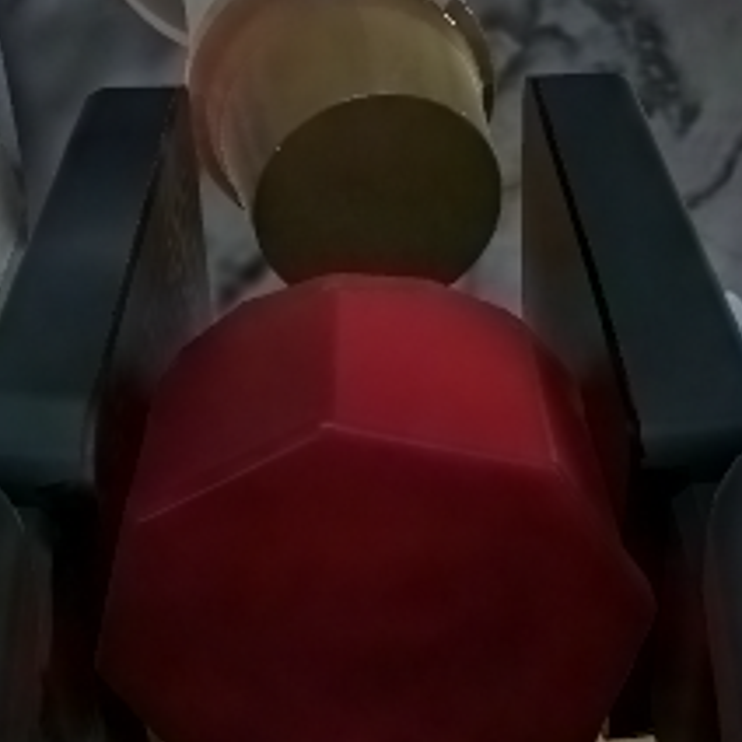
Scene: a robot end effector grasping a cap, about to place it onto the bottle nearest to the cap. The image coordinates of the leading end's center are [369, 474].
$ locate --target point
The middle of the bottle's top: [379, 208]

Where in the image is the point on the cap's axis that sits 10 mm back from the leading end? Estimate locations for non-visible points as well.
[371, 593]
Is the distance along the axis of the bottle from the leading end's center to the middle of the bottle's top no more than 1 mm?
No
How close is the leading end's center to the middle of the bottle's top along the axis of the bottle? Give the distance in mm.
29.8 mm
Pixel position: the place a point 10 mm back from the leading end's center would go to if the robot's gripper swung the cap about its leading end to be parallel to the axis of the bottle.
[405, 610]
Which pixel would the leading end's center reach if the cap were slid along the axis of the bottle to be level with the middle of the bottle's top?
[300, 199]
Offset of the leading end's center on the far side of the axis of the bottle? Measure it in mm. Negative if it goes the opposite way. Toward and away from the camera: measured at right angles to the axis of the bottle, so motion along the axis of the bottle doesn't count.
-2.5
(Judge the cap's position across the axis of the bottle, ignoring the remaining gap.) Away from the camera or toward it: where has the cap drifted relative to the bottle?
Toward it
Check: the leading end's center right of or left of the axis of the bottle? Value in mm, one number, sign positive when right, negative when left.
-5.2
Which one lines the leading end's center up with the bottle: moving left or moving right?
Right
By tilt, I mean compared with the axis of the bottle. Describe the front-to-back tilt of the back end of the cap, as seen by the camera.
Leaning toward the camera
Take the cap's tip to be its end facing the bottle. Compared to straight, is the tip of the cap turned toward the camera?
No
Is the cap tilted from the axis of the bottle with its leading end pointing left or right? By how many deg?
7.0 degrees right
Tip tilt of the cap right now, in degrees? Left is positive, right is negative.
-7.0°
